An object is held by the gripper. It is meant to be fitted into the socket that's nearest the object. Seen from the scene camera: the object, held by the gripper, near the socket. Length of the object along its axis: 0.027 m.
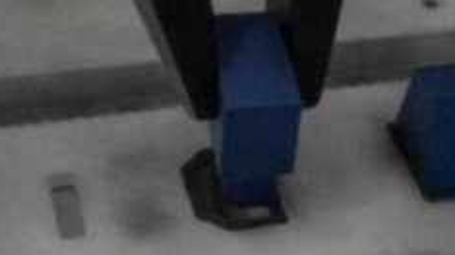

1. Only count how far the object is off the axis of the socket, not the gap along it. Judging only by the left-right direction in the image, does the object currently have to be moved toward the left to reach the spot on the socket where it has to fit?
Yes
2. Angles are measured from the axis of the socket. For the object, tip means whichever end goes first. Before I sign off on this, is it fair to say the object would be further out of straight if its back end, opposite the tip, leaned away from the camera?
No
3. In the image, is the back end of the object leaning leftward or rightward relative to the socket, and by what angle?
Rightward, 2.8°
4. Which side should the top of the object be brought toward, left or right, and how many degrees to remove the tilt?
Left, 2.8°
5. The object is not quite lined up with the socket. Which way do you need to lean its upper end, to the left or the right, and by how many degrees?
To the left, 2.8°
